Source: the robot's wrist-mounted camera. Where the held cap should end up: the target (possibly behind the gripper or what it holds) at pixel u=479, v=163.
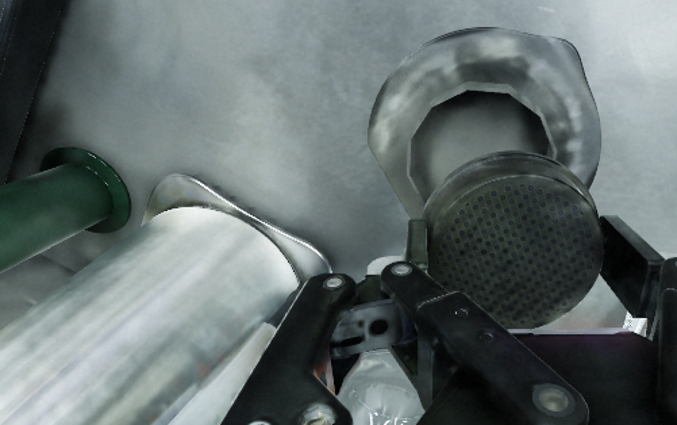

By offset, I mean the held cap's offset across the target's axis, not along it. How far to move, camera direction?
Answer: 28.6 mm toward the camera.
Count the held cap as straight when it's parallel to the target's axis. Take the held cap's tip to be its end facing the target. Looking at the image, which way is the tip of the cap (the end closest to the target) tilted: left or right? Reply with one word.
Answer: left
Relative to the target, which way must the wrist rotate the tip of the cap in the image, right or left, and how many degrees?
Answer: Right, 8 degrees
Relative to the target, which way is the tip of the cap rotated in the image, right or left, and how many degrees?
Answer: Left, 8 degrees
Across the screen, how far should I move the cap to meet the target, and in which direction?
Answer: 10.2 mm to the left
